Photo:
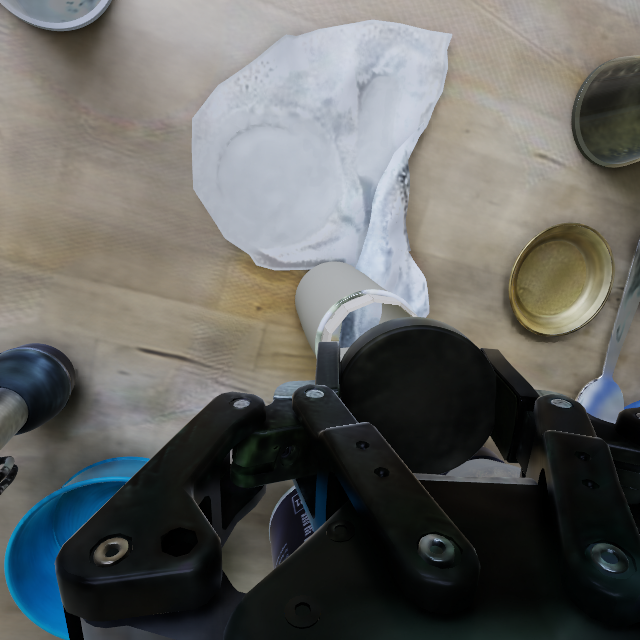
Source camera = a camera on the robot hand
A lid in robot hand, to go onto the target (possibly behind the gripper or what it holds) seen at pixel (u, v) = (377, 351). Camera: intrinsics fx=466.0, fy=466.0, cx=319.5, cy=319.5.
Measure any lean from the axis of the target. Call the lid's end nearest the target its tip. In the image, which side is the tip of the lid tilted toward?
Right

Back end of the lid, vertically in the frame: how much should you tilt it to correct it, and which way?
3°, down

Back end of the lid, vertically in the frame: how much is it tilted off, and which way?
3°, up
